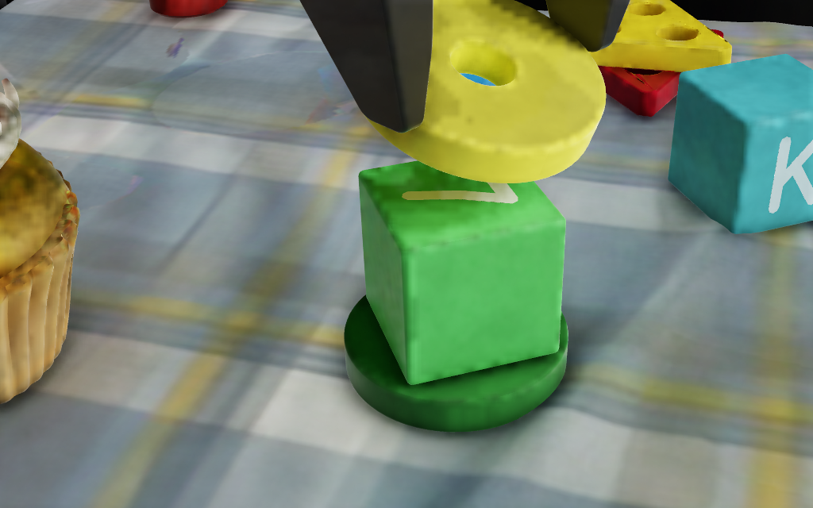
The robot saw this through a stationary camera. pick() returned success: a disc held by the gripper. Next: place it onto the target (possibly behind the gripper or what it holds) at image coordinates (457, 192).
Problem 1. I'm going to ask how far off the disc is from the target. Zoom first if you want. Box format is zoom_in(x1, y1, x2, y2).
zoom_in(290, 0, 710, 420)
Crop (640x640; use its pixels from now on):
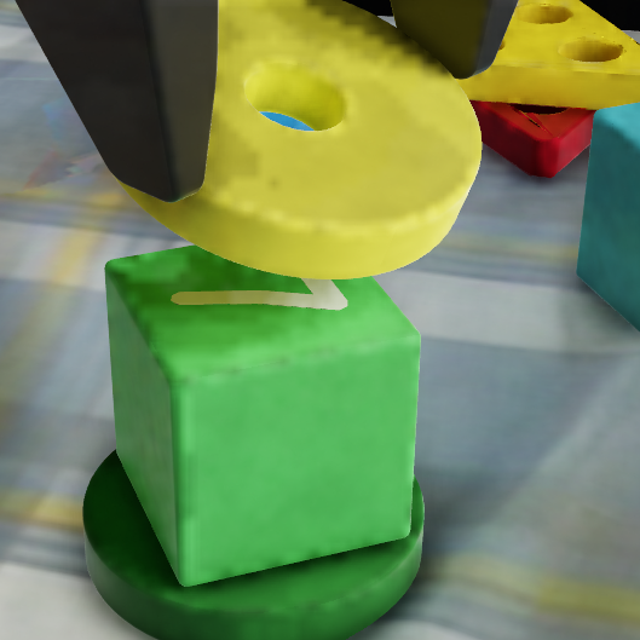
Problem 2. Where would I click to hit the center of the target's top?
(256, 292)
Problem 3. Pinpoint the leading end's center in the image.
(278, 147)
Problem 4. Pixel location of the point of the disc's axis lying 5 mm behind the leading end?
(289, 113)
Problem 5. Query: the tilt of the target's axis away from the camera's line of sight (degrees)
60°
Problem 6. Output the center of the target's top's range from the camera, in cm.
19.5 cm
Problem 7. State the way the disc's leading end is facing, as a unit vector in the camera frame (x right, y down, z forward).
[-0.22, 0.66, 0.72]
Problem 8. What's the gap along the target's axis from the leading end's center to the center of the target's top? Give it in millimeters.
16.3 mm
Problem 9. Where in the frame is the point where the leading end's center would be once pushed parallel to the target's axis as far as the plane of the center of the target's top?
(278, 270)
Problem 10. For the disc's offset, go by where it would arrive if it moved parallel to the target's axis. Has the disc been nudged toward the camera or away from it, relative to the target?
Away from it
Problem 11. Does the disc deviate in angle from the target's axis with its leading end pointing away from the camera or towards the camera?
away
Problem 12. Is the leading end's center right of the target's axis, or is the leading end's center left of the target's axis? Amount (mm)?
right, 2.7 mm
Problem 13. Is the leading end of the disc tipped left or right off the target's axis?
left
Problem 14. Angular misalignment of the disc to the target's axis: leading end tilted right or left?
left
